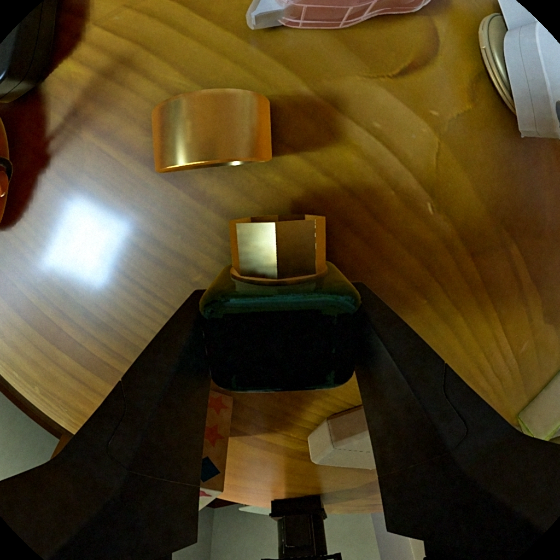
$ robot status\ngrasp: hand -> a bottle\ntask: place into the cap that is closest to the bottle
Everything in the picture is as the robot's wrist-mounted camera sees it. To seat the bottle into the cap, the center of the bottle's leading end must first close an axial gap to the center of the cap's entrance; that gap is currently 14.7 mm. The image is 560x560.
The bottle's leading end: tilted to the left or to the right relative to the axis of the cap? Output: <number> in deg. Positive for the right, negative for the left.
1
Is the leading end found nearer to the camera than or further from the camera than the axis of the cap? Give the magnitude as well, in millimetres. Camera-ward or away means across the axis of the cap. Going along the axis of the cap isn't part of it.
Unclear from this view: probably between 10.0 mm nearer and 0.0 mm. A closer look or another angle would help.
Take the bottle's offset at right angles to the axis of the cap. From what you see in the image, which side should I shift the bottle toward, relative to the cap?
The left
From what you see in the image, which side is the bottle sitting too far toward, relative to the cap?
The right
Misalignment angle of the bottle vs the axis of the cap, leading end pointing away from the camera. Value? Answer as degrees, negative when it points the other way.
8
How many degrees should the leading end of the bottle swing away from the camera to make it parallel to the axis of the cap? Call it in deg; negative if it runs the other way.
-8
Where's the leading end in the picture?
(276, 216)
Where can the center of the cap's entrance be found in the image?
(213, 165)
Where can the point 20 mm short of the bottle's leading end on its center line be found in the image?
(279, 289)
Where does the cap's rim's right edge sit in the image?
(265, 161)
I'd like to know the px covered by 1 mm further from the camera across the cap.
0.4
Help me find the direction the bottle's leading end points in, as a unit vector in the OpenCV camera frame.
[-0.03, -0.96, -0.29]
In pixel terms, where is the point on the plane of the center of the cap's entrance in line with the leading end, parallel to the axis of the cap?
(274, 160)
